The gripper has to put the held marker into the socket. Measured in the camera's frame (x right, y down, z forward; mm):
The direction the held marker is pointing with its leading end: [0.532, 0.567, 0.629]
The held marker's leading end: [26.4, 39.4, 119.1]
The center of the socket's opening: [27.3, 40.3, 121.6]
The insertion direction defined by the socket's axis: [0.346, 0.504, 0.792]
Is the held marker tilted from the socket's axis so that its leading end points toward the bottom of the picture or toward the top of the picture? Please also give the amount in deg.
Down, 8°
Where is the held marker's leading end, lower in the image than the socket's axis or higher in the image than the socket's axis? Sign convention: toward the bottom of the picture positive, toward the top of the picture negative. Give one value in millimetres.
0.6
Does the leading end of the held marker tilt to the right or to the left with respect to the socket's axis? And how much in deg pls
Right, 12°
